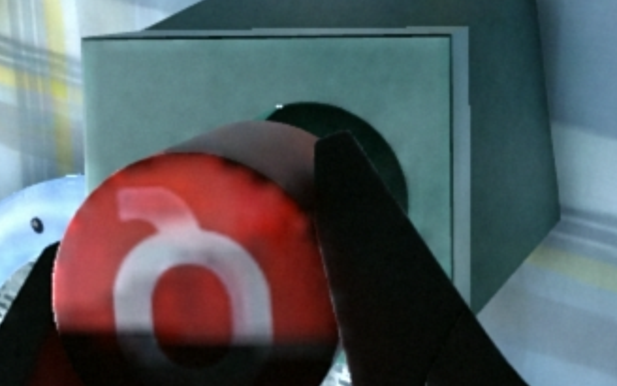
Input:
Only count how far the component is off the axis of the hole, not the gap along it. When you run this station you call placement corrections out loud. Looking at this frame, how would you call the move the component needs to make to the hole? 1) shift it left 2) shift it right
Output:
1
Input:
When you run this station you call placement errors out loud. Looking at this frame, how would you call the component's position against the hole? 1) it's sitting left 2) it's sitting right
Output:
2
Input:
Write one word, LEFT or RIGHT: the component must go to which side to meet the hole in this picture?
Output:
LEFT
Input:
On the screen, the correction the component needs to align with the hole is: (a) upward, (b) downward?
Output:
(b) downward
